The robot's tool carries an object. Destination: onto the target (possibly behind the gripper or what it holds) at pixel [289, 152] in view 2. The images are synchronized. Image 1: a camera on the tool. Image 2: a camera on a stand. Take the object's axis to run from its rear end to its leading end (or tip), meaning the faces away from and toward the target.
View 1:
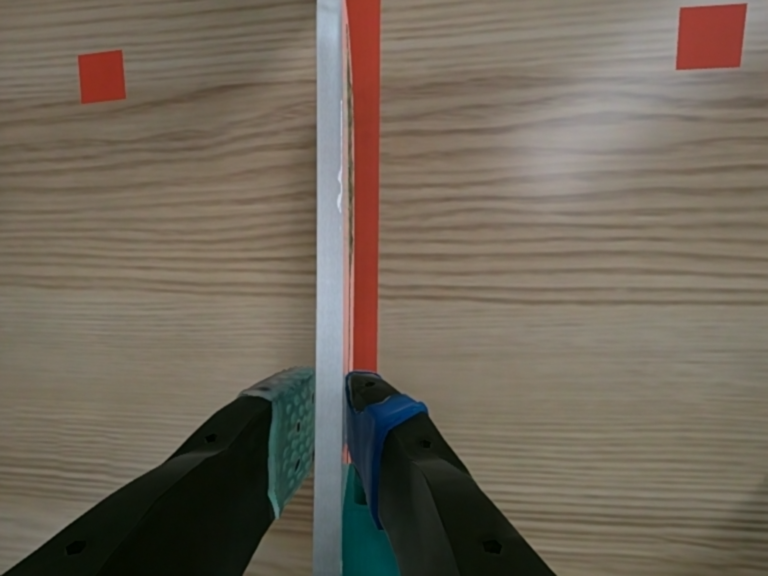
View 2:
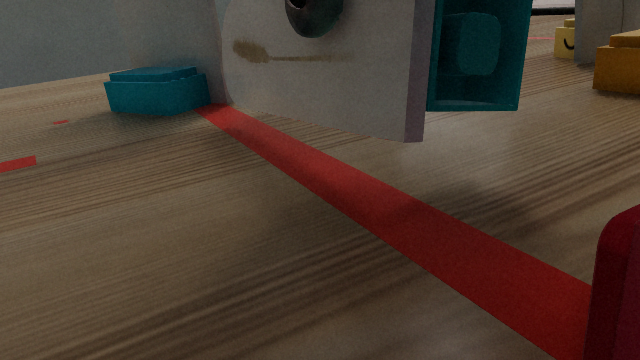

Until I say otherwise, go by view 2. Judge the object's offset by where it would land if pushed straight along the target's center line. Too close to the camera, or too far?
Too far.
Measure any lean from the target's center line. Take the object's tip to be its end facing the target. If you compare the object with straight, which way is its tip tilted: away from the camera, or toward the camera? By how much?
Toward the camera, 7 degrees
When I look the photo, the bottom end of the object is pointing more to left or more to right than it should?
left
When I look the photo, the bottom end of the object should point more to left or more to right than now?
right
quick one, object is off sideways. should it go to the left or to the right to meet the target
to the left
